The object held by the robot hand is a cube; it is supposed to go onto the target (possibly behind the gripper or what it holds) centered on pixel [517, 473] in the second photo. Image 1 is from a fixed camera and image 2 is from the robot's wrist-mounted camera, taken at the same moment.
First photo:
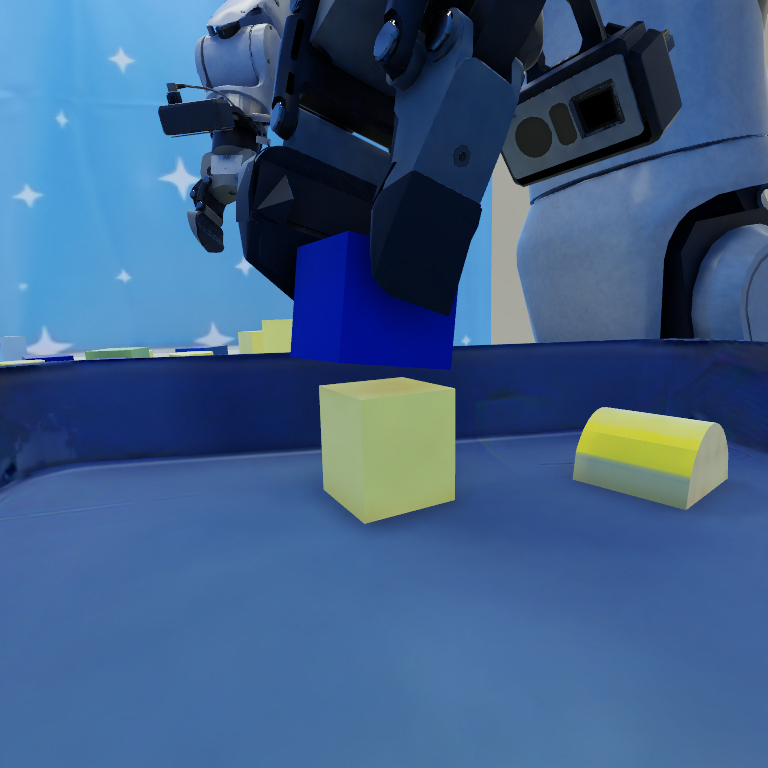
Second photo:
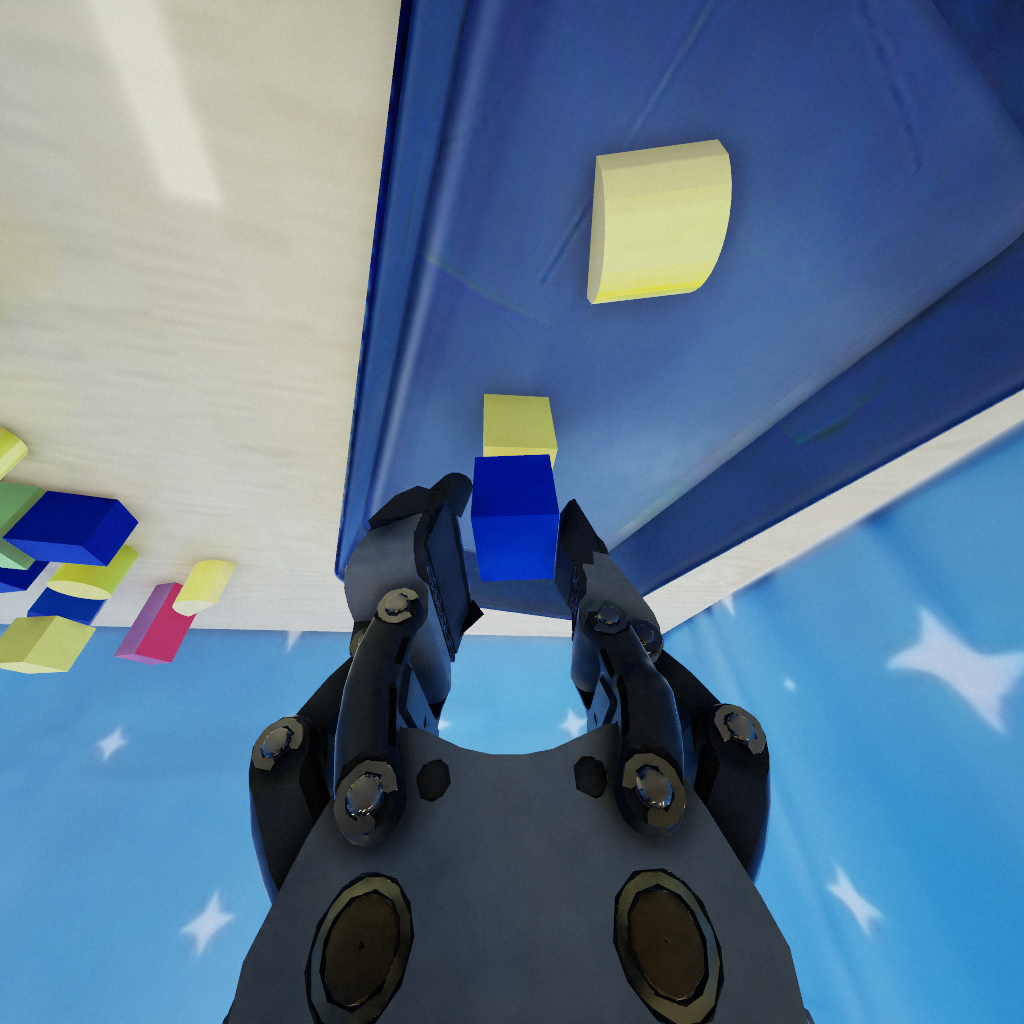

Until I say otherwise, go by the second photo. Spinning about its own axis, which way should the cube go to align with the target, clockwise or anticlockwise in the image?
It should go clockwise.

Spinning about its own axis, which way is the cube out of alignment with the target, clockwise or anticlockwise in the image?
It's out anticlockwise.

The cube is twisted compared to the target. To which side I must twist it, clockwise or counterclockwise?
Clockwise

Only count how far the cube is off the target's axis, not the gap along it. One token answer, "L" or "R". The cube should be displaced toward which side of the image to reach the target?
R

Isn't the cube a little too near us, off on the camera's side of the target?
No

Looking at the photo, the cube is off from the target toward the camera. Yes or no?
No

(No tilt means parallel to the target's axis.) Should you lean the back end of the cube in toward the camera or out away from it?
away

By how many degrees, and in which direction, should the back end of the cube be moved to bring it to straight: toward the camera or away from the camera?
8°, away from the camera
